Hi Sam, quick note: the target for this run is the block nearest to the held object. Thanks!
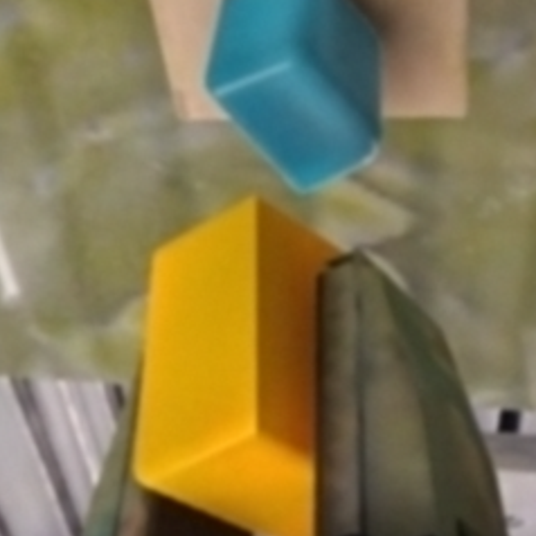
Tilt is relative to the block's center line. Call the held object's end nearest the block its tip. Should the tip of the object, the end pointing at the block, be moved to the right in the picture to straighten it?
Yes

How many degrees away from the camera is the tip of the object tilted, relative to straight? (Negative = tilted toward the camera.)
-2°

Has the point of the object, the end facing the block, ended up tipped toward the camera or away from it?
Toward the camera

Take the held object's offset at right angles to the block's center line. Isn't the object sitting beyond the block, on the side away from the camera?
No

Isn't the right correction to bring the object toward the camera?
No

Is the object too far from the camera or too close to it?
Too close to the camera, by 2 mm.

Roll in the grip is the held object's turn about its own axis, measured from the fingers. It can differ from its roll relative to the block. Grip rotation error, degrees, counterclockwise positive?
+6°

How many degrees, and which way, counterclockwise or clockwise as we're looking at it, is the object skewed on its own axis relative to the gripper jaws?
6 degrees counterclockwise

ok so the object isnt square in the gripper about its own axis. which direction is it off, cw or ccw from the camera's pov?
ccw
